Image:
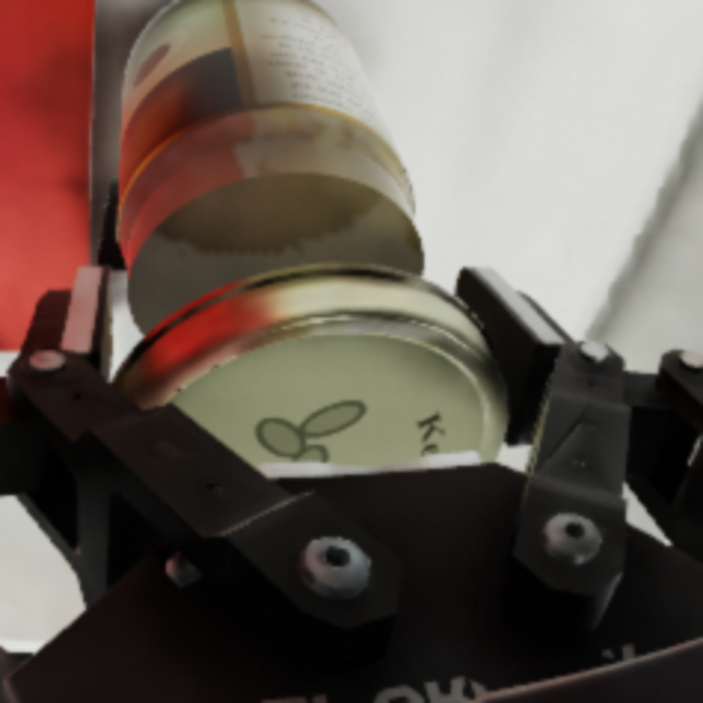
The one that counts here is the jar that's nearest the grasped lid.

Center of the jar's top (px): (278, 291)
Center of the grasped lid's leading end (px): (303, 427)
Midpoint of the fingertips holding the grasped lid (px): (281, 295)
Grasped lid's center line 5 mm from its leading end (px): (307, 447)
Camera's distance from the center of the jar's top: 17.6 cm
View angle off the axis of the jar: 48 deg
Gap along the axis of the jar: 39.0 mm
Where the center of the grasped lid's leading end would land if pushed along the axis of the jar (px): (279, 278)
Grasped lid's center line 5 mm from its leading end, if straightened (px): (306, 450)

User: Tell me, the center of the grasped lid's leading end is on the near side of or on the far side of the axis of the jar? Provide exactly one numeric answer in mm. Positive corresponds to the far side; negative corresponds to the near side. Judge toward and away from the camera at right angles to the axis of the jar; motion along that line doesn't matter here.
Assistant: -4.2

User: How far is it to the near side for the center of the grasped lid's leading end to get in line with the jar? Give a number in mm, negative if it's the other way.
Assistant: -4.2

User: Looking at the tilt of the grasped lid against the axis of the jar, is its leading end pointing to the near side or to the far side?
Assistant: Far side

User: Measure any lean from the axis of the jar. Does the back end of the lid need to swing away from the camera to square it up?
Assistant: Yes

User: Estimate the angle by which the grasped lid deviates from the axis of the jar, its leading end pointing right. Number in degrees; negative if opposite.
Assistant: -2

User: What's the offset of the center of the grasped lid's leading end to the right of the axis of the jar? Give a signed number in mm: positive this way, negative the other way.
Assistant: 0.7
